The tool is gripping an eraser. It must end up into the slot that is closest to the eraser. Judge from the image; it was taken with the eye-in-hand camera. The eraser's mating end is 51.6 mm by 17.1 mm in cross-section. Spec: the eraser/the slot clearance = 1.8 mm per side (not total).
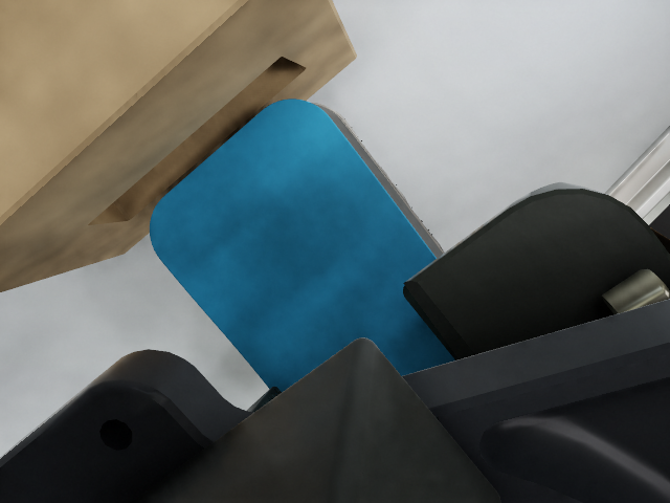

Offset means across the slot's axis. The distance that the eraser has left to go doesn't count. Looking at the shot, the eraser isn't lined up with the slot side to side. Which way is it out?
Right

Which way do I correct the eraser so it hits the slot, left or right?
left

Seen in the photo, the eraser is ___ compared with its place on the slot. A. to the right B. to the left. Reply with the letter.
A

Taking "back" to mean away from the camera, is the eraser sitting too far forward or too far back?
too far back

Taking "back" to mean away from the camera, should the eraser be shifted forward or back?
forward
